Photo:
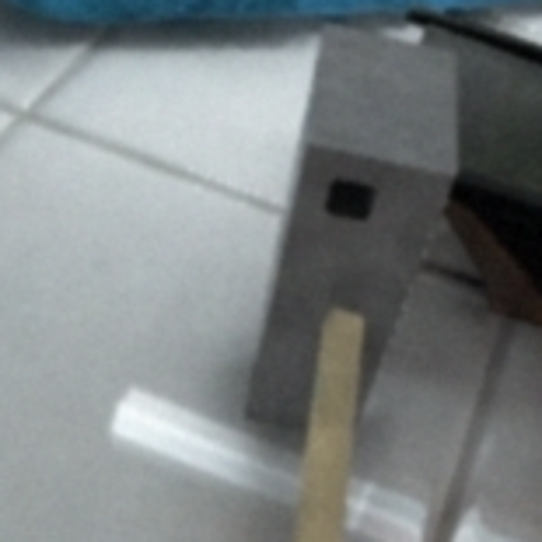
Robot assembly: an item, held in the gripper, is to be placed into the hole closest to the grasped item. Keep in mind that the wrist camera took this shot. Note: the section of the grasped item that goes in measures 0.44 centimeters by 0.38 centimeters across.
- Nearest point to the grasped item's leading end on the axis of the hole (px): [341, 294]
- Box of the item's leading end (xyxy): [321, 307, 366, 340]
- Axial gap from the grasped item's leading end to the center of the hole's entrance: 18 mm
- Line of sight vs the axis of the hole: 35.2 degrees
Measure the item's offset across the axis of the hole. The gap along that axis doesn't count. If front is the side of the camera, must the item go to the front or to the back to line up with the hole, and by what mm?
To the front, 5 mm.
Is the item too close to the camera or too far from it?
Too far
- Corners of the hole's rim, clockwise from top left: [332, 177], [378, 187], [367, 222], [323, 212]
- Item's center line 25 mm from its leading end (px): [324, 481]
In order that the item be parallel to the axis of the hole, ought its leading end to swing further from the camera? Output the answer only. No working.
No
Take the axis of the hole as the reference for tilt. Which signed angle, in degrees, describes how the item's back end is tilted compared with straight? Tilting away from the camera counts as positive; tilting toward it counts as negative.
-1.8°
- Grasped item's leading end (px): [343, 323]
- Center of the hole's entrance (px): [350, 200]
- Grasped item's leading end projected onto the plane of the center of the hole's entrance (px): [352, 230]
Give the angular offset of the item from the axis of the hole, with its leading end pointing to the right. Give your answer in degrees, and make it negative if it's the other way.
+1.1
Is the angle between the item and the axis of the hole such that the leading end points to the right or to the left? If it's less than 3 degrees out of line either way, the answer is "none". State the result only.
none
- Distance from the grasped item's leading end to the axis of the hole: 5 mm
